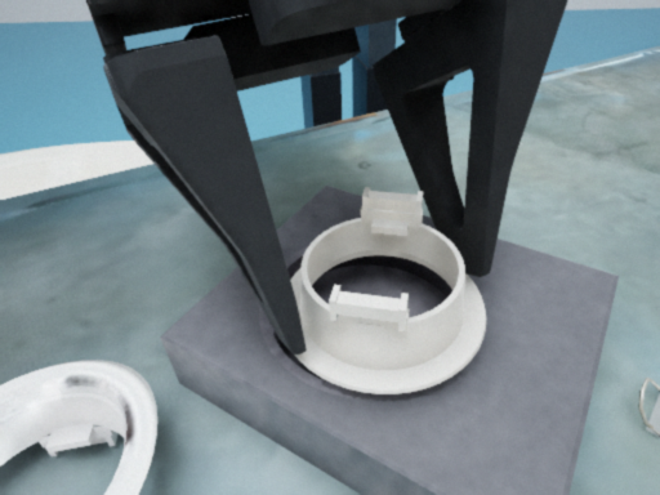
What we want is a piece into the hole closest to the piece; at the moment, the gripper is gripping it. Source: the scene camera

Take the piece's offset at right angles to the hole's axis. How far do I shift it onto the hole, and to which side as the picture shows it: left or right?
3.7 mm to the left
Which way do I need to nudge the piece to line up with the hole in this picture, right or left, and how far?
Left, 3.7 mm
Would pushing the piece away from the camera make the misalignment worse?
No
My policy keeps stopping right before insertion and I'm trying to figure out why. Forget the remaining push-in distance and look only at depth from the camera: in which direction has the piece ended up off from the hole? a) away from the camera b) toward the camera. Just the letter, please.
b
